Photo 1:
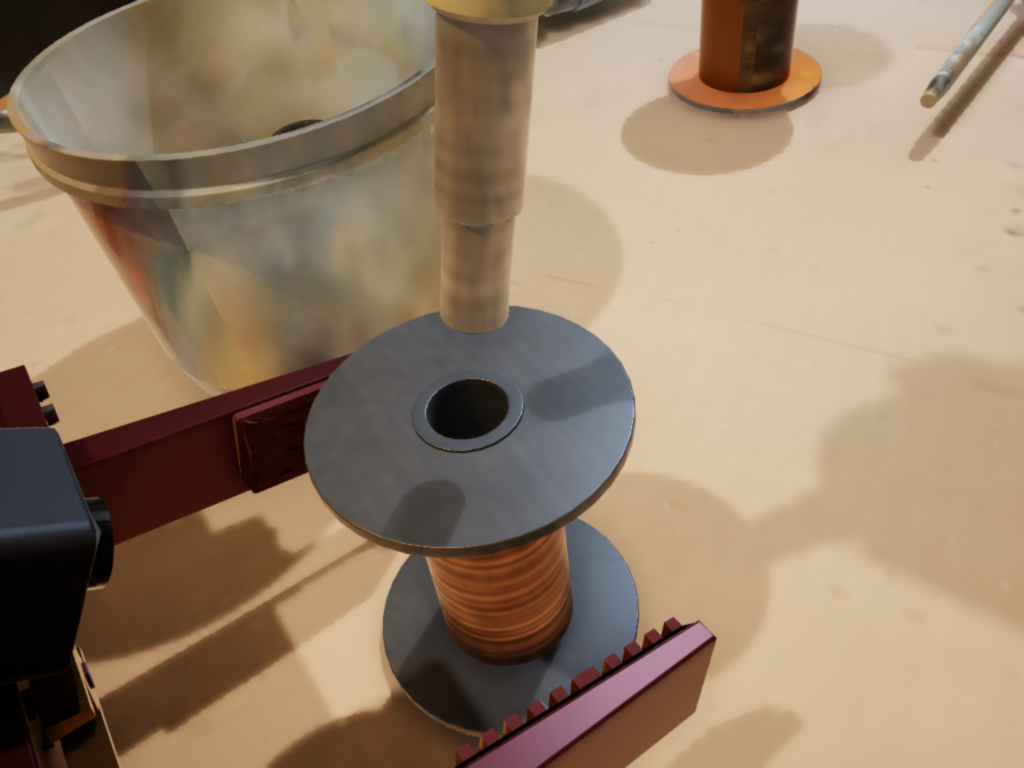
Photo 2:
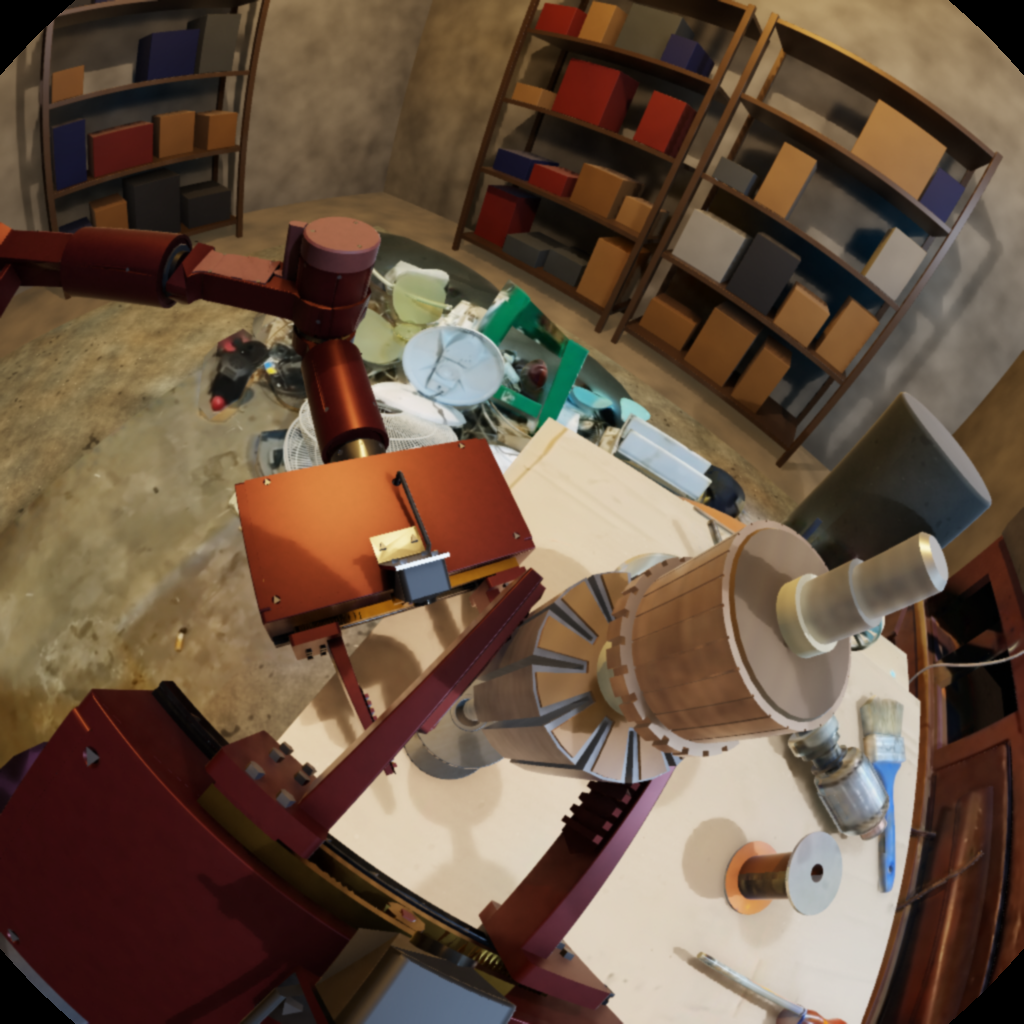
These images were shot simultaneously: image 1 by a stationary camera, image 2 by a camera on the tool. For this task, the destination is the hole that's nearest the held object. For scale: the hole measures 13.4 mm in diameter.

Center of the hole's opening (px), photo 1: (467, 408)
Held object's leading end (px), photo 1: (474, 318)
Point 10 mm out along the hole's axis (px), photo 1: (458, 364)
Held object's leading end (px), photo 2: (473, 709)
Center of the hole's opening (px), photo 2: (469, 712)
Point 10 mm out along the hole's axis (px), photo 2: (474, 707)
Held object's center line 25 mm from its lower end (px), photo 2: (491, 706)
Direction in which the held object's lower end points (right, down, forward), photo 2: [-0.35, 0.44, 0.83]
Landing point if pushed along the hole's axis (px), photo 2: (464, 719)
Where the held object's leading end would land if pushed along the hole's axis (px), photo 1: (491, 415)
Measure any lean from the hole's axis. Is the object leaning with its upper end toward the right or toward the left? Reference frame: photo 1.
Its upper end is leaning toward the right.
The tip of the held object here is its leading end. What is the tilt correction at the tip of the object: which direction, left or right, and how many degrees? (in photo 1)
Right, 10.6°
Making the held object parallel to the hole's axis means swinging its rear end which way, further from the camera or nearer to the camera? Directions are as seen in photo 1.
Nearer
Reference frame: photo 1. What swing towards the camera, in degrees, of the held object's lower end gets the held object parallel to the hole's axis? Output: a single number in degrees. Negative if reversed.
-3.4
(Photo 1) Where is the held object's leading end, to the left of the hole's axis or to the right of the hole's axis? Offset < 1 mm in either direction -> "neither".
Right
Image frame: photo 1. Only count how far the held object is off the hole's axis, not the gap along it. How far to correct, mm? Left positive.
4 mm
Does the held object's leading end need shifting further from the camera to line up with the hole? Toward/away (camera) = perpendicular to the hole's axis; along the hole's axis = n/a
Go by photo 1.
Yes
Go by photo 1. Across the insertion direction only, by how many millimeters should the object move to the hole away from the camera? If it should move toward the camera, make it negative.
+3 mm
